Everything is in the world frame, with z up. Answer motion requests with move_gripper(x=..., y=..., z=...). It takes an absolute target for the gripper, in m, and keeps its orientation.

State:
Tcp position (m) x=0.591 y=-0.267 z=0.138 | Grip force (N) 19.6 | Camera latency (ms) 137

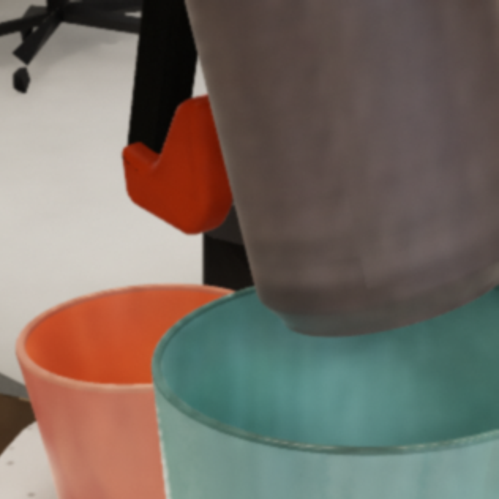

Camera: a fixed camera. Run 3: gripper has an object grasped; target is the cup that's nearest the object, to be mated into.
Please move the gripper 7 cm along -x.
move_gripper(x=0.521, y=-0.267, z=0.138)
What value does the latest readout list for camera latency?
137 ms
